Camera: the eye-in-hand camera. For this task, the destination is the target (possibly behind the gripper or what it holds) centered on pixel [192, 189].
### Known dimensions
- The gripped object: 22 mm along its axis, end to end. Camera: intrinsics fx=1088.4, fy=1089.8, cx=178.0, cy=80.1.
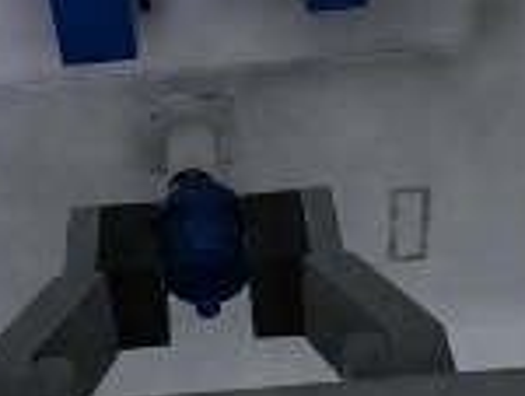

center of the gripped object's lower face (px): (202, 212)
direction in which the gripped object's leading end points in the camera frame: [-0.02, -0.58, 0.81]
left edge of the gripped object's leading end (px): (159, 214)
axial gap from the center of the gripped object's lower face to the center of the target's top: 11.5 mm
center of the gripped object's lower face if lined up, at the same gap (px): (193, 232)
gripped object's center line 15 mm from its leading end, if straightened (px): (205, 276)
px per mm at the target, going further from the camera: 4.3

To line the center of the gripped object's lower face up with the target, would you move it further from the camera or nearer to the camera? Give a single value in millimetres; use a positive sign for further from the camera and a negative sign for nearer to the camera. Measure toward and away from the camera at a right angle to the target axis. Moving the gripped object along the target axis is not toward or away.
4.4

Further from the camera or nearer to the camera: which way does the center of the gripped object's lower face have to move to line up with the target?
further
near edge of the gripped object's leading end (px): (201, 179)
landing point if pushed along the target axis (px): (200, 169)
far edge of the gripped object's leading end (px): (203, 244)
